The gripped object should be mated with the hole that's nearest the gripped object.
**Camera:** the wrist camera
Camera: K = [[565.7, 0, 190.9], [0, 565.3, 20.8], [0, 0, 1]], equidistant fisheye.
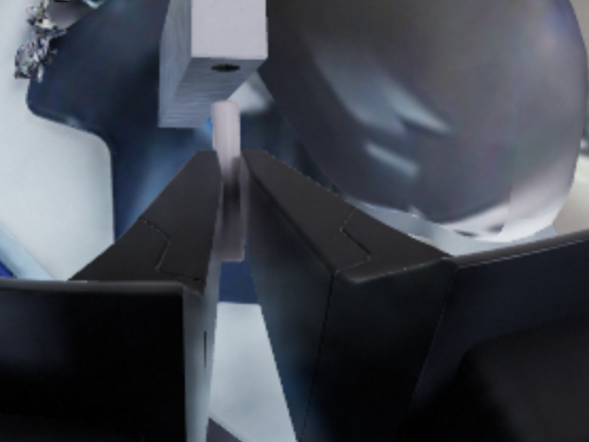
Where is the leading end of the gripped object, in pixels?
[225, 103]
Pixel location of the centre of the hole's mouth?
[225, 68]
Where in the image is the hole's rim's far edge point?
[225, 71]
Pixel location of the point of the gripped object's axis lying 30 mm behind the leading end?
[229, 248]
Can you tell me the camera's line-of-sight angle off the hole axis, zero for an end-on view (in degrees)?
76°
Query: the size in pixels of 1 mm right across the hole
4.9
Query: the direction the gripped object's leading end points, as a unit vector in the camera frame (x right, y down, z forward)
[-0.01, -0.92, 0.40]
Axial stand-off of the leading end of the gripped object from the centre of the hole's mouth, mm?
6.3 mm
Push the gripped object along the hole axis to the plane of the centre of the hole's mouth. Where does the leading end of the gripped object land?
[225, 73]
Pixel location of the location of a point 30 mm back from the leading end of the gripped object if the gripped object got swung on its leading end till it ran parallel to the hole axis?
[224, 247]
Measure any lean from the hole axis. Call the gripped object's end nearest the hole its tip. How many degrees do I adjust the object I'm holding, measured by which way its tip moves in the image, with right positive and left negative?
2°
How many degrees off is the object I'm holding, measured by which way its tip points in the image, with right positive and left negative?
-2°
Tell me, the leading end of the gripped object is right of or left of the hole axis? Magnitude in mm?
Left, 0.1 mm
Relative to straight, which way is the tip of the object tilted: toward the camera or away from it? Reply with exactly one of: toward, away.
away
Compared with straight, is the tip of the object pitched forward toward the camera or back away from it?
The tip is pitched back away from the camera.
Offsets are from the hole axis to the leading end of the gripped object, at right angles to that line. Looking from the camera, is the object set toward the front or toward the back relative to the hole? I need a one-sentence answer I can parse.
It is set toward the back.
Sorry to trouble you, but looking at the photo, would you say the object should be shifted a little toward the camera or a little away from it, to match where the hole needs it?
toward
